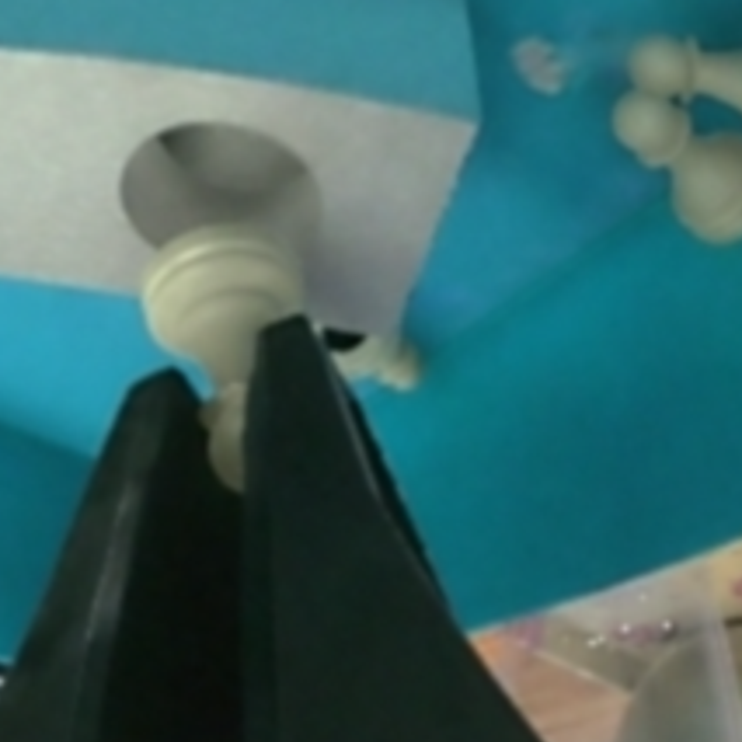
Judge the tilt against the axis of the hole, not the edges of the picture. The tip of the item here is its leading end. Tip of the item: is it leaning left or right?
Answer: Left.
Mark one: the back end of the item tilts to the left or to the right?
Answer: right
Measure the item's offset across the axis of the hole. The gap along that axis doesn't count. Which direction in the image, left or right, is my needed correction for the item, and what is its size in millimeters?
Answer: Left, 2 mm
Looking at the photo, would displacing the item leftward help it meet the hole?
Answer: Yes
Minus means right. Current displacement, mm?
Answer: -2 mm
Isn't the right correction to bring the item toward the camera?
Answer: Yes
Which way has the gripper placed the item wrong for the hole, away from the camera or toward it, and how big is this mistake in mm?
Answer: Away from the camera, 5 mm.
